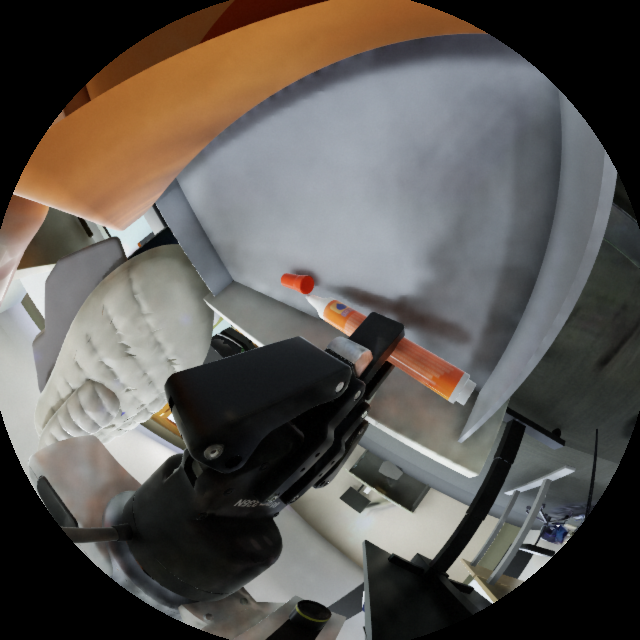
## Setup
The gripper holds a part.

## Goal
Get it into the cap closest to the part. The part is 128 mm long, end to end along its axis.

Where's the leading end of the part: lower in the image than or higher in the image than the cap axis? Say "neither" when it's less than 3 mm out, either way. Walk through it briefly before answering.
Leading end at [306, 296], cap at [307, 285]
Gap along the axis ≈ 0.9 mm
Pushed straight in, it lands at [306, 295]
Its miss has a component of 10.8 px toward the bottom of the picture
Scale that way ≈ 1.33 px/mm
Offset = 10.8 / 1.33 = 8.1 mm
So: lower

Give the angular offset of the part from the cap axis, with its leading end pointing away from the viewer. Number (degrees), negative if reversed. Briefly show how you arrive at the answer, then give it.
Leading end at [306, 296]
50 mm back along its center line: [355, 324]
If it were straight, that would be at [360, 313]
The difference has a component of 1.0 px toward the viewer
At about 0.88 px/mm, that's 1.0 / 0.88 = 1.1 mm
Its tail end leans asin(1.1 / 50) = 1° that way, so its leading end points away from the viewer
So: 1

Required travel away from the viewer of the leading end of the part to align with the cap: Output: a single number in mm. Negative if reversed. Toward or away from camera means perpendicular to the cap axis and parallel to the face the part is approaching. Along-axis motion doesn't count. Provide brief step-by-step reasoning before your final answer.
Leading end at [306, 296], cap at [307, 285]
Gap along the axis ≈ 0.9 mm
Pushed straight in, it lands at [306, 295]
Its miss has a component of 1.9 px away from the viewer
Scale that way ≈ 0.97 px/mm
Offset = 1.9 / 0.97 = 2.0 mm
So: -2.0

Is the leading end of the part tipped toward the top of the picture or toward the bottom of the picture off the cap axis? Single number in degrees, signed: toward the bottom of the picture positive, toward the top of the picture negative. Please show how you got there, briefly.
Leading end at [306, 296]
50 mm back along its center line: [355, 324]
If it were straight, that would be at [360, 313]
The difference has a component of 12.5 px toward the bottom of the picture
At about 1.63 px/mm, that's 12.5 / 1.63 = 7.7 mm
Its tail end leans asin(7.7 / 50) = 9° that way, so its leading end points toward the top of the picture
So: -9
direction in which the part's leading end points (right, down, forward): [-0.63, -0.42, 0.65]
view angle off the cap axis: 43°
